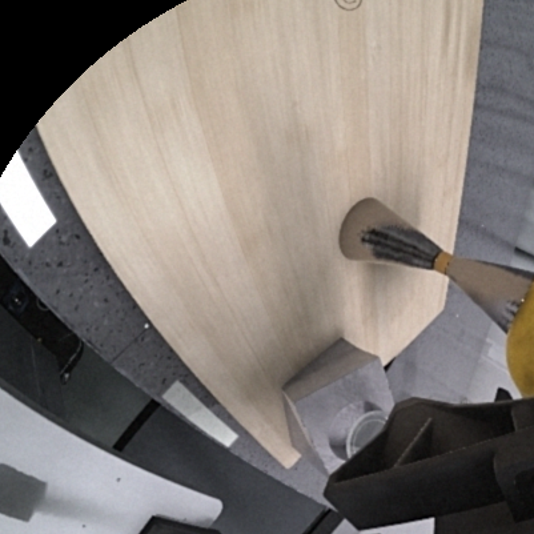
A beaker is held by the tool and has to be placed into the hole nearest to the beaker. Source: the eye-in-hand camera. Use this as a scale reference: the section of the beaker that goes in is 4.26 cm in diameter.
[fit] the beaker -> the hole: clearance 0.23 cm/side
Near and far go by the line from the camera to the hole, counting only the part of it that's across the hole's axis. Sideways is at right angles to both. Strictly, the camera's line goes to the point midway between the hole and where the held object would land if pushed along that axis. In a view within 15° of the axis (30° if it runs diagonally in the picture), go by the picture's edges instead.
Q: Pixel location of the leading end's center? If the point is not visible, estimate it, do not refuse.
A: [373, 443]
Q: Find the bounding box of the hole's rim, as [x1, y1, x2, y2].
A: [328, 401, 387, 461]
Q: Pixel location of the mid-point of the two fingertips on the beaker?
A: [427, 436]
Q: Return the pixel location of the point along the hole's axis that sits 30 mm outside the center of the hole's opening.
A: [379, 451]
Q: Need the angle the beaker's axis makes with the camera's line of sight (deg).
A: 35°
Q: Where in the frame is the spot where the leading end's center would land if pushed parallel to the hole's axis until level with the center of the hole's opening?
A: [357, 428]
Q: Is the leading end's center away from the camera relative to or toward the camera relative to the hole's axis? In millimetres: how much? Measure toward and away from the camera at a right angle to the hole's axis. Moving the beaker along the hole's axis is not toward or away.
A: toward, 3 mm
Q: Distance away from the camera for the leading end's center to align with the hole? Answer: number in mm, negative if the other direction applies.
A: 3
